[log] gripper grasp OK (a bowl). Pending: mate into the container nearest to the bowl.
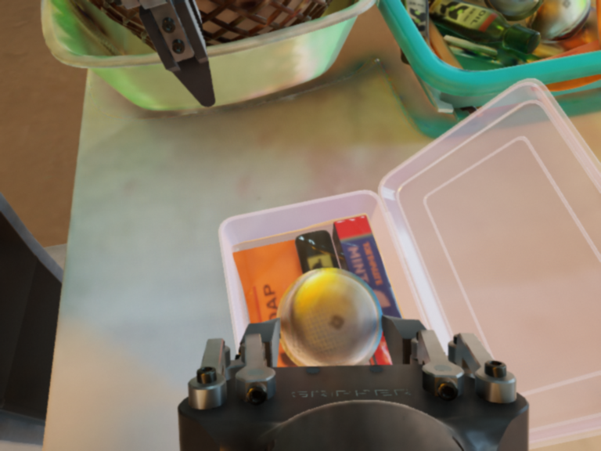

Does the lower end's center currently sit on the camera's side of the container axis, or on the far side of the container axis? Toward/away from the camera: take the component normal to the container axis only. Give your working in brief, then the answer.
Lower end at (329, 320), container at (329, 318)
Gap along the axis ≈ 11.0 mm
Pushed straight in, it lands at (328, 326)
Its miss has a component of 7.7 px towards the camera
Scale that way ≈ 1.74 px/mm
Offset = 7.7 / 1.74 = 4.4 mm
=> camera's side
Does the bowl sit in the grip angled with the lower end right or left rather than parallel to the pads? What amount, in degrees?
0°
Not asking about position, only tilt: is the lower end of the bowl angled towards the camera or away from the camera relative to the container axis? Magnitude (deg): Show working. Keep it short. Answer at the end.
Lower end at (329, 320)
20 mm back along its center line: (331, 321)
If it were straight, that would be at (330, 309)
The difference has a component of 11.5 px towards the camera
At about 1.96 px/mm, that's 11.5 / 1.96 = 5.9 mm
Its rear end leans asin(5.9 / 20) = 17° that way, so its lower end points away from the camera
=> 17° away
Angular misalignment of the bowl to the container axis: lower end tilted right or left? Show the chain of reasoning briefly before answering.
Lower end at (329, 320)
20 mm back along its center line: (331, 321)
If it were straight, that would be at (330, 309)
The difference has a component of 2.0 px right
At about 2.02 px/mm, that's 2.0 / 2.02 = 1.0 mm
Its rear end leans asin(1.0 / 20) = 3° that way, so its lower end points left
=> left
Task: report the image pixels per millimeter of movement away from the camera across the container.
1.7
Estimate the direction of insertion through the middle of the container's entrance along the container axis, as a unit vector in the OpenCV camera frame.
[0.02, 0.49, 0.87]
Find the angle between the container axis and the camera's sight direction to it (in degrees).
17
